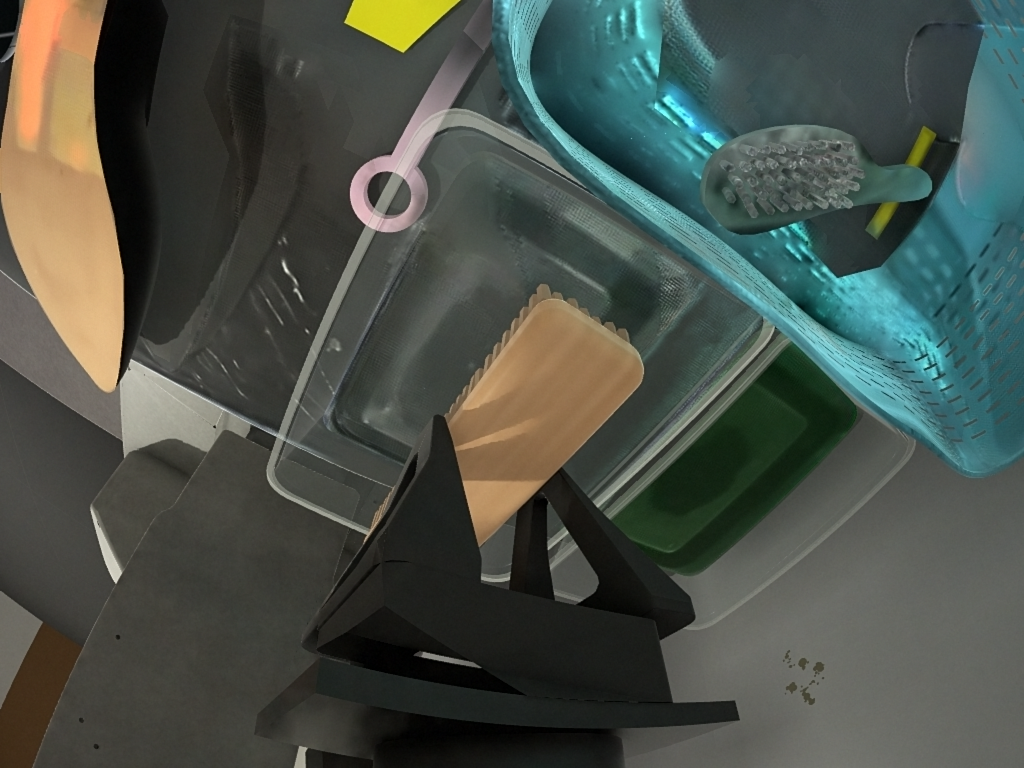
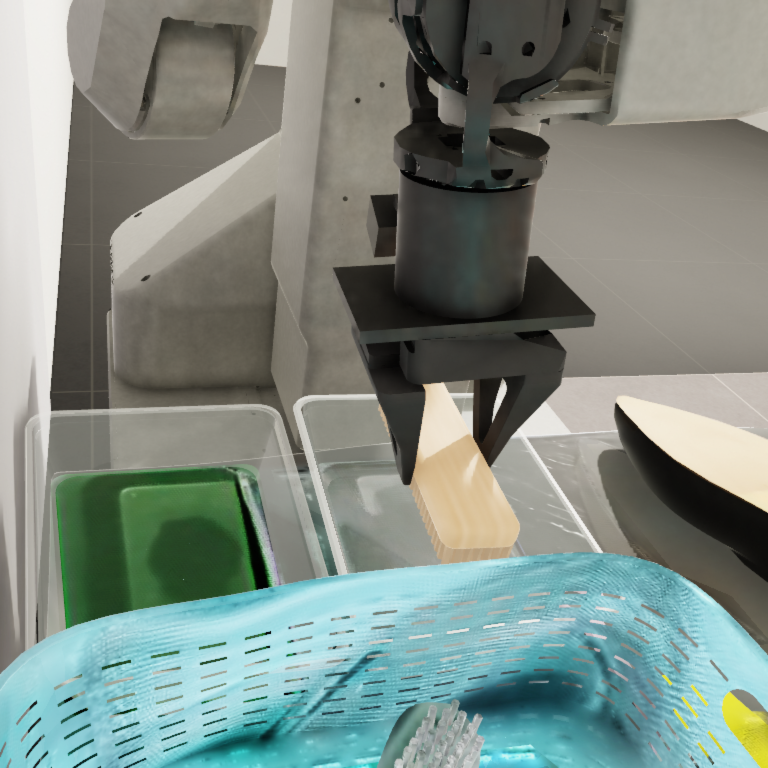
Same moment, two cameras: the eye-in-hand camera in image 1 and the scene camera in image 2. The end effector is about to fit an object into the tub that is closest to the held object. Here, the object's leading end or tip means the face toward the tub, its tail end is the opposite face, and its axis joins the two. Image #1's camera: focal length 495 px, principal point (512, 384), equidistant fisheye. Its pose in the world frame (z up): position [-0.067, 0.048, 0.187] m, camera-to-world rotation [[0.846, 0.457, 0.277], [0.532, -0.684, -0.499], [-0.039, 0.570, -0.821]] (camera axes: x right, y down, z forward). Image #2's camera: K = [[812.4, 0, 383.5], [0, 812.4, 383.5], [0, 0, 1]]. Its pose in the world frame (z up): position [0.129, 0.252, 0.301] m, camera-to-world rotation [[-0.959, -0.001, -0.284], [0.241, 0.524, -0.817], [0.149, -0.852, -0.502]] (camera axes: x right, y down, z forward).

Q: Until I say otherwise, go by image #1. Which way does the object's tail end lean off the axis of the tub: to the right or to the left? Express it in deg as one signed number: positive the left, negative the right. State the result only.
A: 1
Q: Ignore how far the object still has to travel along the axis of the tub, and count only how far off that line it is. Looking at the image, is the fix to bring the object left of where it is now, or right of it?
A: The fix is to bring it left.
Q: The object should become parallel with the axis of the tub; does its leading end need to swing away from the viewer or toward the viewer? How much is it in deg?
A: Toward, 1 degree
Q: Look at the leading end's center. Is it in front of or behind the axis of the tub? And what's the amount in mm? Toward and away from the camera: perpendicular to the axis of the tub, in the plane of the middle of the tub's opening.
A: Behind, 7.1 mm
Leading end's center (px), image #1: (480, 439)
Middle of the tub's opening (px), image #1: (480, 420)
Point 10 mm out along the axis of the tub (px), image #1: (478, 438)
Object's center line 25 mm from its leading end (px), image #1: (472, 487)
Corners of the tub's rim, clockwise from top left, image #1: (450, 91), (779, 324), (499, 585), (266, 484)
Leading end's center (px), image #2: (435, 478)
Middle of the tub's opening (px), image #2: (444, 489)
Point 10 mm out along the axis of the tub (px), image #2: (448, 474)
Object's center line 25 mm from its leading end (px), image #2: (445, 440)
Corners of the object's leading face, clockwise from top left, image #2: (377, 408), (430, 409), (509, 567), (442, 571)
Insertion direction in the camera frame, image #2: [-0.15, 0.85, 0.50]
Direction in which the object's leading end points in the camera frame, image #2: [-0.17, 0.85, 0.51]
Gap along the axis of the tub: 2.6 mm
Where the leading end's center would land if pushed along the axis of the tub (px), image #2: (434, 482)
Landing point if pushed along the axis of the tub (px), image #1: (480, 434)
